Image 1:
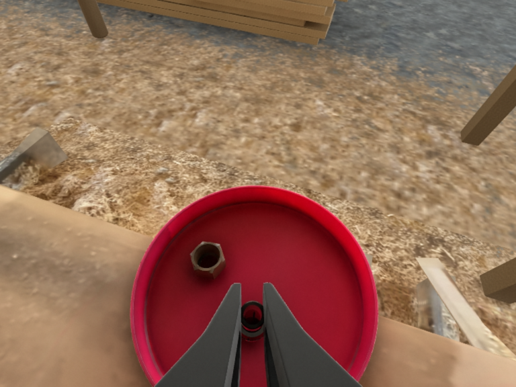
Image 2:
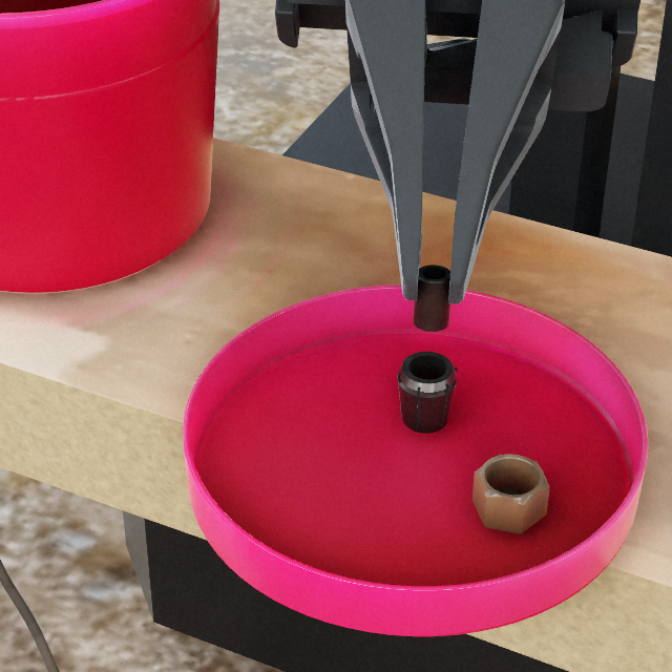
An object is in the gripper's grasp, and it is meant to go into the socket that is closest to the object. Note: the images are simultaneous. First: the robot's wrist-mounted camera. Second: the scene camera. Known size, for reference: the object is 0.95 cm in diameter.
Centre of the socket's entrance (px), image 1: (252, 320)
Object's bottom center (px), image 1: (252, 318)
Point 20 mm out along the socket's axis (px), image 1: (252, 309)
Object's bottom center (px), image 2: (430, 323)
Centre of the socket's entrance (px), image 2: (427, 367)
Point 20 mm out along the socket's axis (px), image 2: (430, 307)
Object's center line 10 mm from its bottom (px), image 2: (433, 290)
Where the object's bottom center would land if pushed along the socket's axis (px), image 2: (428, 363)
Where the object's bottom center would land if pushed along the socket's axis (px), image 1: (251, 324)
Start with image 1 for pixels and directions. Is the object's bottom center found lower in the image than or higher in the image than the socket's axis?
Lower
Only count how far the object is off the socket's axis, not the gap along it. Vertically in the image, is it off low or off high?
Low
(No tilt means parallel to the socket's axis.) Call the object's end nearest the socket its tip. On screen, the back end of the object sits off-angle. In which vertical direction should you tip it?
Up
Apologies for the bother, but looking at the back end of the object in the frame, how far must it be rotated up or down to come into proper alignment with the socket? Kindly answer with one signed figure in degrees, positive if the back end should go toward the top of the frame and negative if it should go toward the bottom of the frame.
+6.9°
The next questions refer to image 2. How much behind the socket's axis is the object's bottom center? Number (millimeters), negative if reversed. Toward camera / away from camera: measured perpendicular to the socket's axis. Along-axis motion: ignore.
1.7
